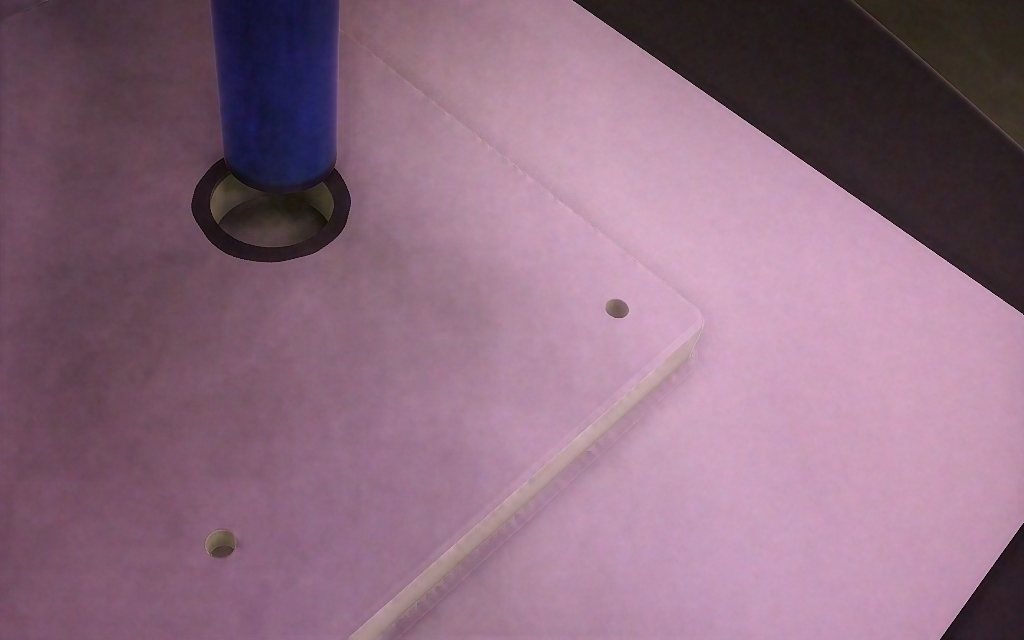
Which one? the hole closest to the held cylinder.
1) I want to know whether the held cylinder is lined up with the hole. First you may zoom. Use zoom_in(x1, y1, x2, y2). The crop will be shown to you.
zoom_in(100, 0, 520, 420)
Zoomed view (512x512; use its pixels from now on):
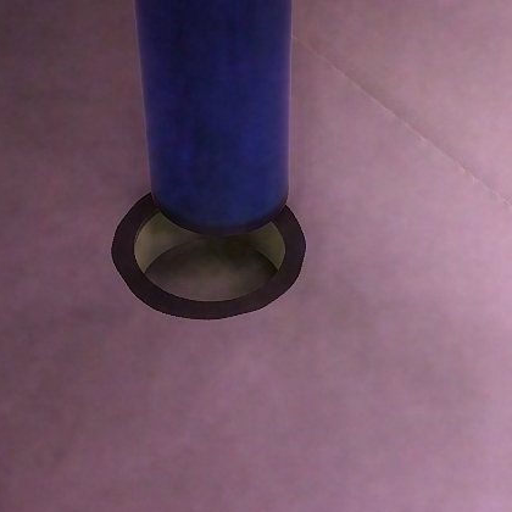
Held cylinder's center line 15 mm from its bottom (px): (216, 92)
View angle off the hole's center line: 43 degrees
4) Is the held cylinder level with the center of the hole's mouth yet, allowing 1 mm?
Yes
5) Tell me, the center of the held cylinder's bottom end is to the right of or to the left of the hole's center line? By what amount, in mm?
1 mm right
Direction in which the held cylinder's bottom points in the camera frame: [-0.14, 0.60, 0.79]
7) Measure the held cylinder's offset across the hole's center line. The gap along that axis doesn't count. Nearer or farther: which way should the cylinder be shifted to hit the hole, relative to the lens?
Nearer
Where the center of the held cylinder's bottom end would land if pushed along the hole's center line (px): (220, 191)
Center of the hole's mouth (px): (210, 245)
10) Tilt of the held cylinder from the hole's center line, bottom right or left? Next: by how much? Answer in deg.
0 degrees
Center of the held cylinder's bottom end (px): (220, 190)
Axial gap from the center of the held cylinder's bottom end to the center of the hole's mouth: 0 mm
